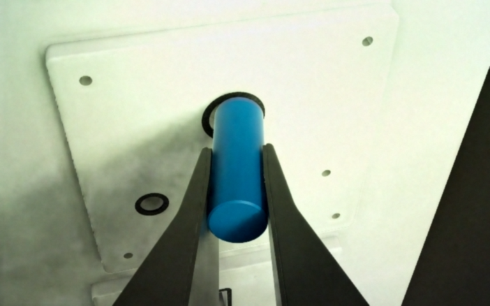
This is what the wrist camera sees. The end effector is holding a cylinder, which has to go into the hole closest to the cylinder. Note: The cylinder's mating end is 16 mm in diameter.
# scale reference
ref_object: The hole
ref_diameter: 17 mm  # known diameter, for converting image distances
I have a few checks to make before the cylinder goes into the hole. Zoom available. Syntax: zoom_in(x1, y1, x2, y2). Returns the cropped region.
zoom_in(140, 30, 380, 270)
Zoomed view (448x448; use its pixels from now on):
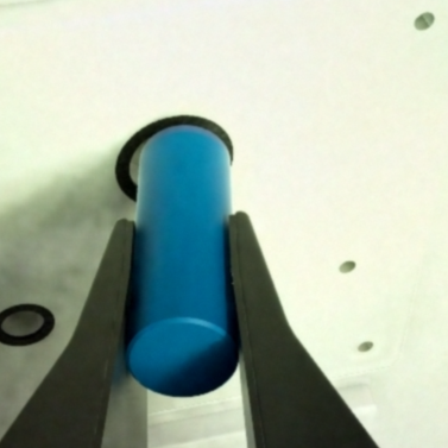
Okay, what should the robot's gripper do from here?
Tilt the cylinder's tail end 11.4° right and 9.5° to the far side, pivoting on its leading end. Shift the cylinder 1.8 mm left and 5.9 mm to the far side. Then push it straight in.
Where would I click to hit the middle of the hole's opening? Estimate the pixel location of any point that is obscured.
(175, 163)
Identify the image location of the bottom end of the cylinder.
(185, 161)
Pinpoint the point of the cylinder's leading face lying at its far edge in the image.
(195, 196)
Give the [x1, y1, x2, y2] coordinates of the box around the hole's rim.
[130, 127, 220, 198]
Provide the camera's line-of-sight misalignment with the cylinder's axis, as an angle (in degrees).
35.1
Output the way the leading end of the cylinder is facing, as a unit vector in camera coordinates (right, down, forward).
[0.00, -0.63, 0.78]
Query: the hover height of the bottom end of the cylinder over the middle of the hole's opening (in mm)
6.7
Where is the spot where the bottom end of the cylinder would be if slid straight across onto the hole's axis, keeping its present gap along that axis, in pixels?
(183, 187)
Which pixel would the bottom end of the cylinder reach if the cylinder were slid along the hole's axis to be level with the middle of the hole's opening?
(176, 137)
